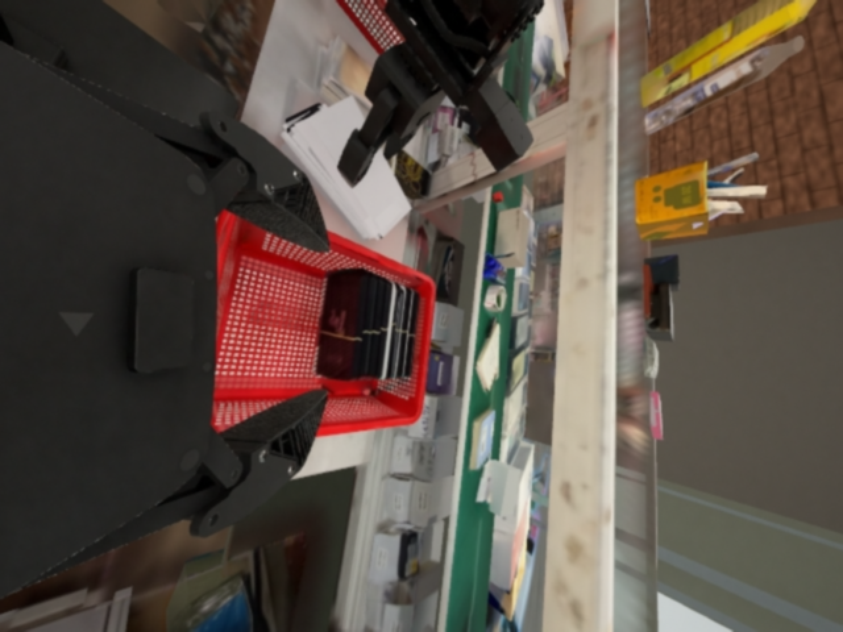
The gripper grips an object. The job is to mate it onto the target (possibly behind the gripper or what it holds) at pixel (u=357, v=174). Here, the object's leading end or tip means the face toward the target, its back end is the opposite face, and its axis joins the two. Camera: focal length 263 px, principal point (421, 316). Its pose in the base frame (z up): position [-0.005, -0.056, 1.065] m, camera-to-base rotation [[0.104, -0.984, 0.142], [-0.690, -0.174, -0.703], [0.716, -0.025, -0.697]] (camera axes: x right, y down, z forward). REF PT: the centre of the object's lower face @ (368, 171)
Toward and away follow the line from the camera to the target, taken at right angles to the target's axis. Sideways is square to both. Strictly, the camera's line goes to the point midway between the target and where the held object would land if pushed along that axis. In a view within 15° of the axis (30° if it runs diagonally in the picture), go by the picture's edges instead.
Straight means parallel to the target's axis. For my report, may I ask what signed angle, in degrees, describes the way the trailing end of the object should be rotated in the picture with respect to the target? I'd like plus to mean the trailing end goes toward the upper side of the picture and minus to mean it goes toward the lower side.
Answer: +4°
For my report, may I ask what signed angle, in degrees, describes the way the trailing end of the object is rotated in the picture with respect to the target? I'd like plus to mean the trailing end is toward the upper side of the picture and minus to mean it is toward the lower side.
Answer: -4°
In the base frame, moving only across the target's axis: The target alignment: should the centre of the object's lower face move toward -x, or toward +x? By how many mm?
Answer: Hard to tell from this view: somewhere between 6.0 mm -x and 4.0 mm +x. I'd look again from closer, or from another side.
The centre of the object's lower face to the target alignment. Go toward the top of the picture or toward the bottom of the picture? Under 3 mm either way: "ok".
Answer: up
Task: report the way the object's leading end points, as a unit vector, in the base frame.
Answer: [0.09, 0.03, -1.00]
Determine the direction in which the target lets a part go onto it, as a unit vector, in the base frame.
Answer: [0.00, 0.00, -1.00]
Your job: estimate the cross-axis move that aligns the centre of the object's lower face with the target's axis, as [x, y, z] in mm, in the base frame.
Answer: [0.1, 6.8, 0.0]
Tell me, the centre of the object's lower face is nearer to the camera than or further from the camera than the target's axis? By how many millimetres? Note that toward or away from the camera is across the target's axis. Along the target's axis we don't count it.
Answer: Hard to tell from this view: probably between 2.0 mm nearer and 10.0 mm further. I'd look again from closer, or from another side.
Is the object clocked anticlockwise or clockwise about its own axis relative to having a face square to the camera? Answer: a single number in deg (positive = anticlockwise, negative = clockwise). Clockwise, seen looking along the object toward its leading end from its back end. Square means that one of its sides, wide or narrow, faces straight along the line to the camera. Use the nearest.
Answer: 6
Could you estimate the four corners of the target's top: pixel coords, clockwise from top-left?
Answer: (294, 123), (338, 103), (402, 210), (374, 238)
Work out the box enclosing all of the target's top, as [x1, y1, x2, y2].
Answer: [294, 103, 402, 238]
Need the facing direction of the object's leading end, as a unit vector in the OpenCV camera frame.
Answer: [-0.72, -0.07, 0.69]
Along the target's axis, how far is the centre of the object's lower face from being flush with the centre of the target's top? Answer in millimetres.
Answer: Can't tell exactly from this far: about 0 to 35 mm. A closer look would settle it.
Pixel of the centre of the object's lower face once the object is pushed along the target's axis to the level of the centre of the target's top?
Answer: (360, 176)
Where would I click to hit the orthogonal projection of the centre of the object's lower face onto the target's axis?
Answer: (364, 168)
